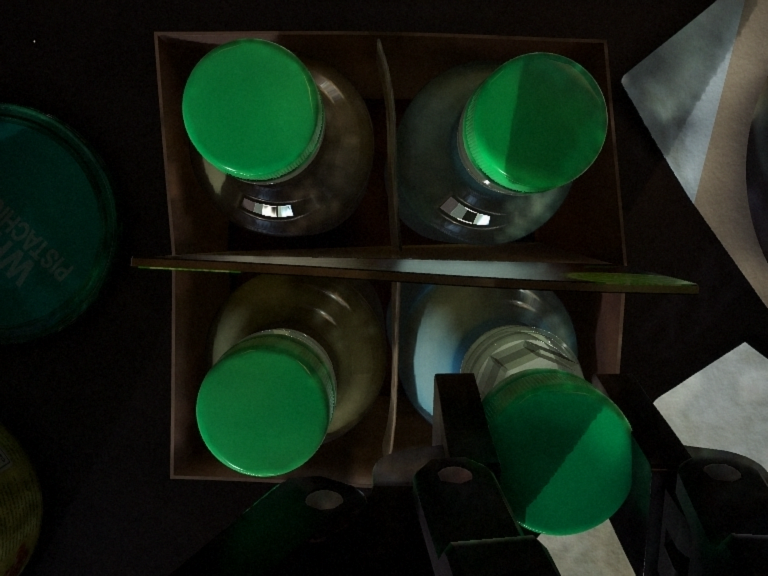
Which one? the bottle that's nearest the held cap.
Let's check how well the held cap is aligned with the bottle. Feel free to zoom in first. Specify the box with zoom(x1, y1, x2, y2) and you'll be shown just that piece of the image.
zoom(440, 316, 700, 576)
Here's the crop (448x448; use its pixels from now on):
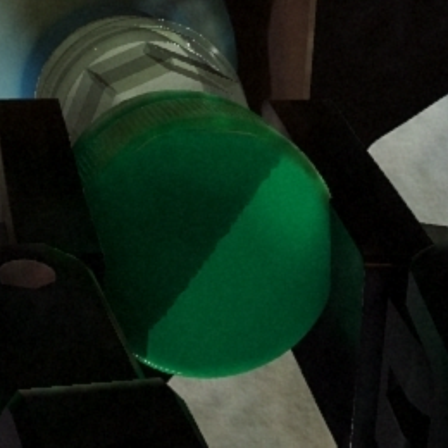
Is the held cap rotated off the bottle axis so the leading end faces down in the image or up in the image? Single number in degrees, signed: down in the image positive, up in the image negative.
0.6
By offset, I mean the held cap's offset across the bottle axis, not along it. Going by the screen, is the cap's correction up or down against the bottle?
The correction is up on the screen.
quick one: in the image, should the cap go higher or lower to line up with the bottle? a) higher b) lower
a
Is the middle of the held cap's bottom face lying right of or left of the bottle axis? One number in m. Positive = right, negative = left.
-0.002
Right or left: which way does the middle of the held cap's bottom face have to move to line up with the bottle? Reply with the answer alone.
Right
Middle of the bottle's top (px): x=172, y=151
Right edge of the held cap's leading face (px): x=291, y=206
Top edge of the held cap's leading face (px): x=173, y=88
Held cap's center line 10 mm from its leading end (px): x=192, y=229
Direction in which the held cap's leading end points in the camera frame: [-0.02, -0.05, 1.00]
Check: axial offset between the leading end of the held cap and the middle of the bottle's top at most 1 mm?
No
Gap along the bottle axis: 0.009 m
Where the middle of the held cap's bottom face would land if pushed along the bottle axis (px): x=155, y=188
